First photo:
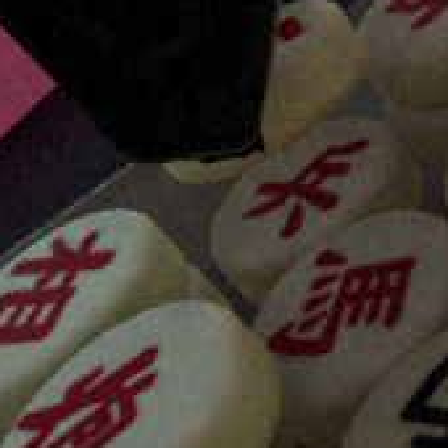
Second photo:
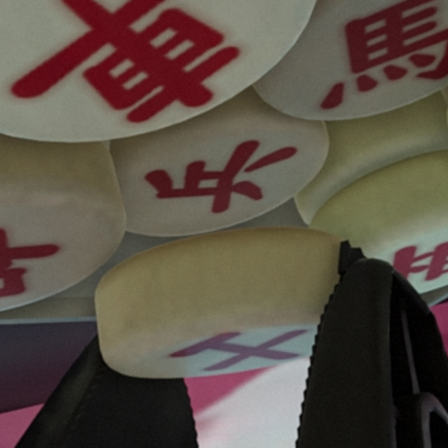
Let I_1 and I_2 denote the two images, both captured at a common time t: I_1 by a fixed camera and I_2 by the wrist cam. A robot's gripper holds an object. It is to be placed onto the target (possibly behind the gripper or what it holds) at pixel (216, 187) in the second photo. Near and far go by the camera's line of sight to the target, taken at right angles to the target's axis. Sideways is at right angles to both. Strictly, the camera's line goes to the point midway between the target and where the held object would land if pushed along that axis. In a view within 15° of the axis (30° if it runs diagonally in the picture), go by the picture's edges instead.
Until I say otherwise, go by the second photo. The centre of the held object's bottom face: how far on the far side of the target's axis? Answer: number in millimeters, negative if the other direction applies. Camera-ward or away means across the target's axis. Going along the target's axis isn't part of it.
-3
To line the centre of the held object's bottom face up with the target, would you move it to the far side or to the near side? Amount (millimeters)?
3 mm to the far side
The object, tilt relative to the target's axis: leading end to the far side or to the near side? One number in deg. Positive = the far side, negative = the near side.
-5
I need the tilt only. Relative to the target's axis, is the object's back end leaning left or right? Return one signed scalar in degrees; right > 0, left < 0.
-7
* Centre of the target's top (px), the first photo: (297, 184)
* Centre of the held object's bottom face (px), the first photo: (277, 116)
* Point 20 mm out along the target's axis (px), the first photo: (201, 65)
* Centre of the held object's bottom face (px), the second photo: (223, 264)
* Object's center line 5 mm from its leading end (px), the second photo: (231, 312)
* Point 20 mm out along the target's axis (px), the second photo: (268, 363)
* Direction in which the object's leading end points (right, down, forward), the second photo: [-0.14, -0.92, 0.36]
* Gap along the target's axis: 10 mm
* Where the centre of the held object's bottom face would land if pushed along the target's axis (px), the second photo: (199, 180)
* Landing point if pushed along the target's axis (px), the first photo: (320, 172)
